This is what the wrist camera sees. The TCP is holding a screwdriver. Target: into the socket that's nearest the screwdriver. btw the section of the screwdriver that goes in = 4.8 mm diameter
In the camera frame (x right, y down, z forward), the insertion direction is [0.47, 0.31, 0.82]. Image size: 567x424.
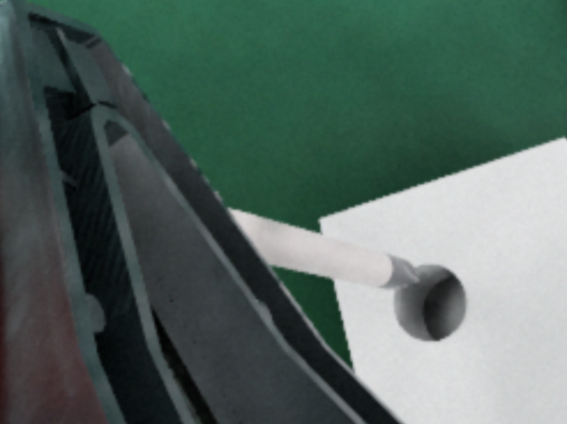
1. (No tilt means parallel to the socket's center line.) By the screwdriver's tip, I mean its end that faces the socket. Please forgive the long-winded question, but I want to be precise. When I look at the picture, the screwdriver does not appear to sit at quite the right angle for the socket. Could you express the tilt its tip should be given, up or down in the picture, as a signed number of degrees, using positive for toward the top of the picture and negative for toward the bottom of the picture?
-2.7°

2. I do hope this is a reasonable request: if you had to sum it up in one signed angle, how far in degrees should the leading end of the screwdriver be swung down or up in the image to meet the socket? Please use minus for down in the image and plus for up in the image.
-2.7°

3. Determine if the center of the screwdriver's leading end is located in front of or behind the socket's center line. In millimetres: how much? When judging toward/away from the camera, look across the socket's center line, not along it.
Behind, 2.5 mm

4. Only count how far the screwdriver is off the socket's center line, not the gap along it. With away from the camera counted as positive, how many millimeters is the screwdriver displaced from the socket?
2.5 mm

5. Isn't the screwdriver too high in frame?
Yes

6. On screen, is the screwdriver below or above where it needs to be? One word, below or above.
above

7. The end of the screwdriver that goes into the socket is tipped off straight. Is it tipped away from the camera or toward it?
toward
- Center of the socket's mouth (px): [429, 302]
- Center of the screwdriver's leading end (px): [414, 278]
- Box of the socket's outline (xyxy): [393, 263, 466, 341]
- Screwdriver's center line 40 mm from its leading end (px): [285, 243]
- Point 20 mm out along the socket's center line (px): [379, 283]
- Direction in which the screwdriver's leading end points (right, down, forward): [0.51, 0.28, 0.81]
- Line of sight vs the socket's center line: 19.3 degrees
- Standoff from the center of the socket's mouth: 1.8 mm
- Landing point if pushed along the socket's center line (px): [418, 280]
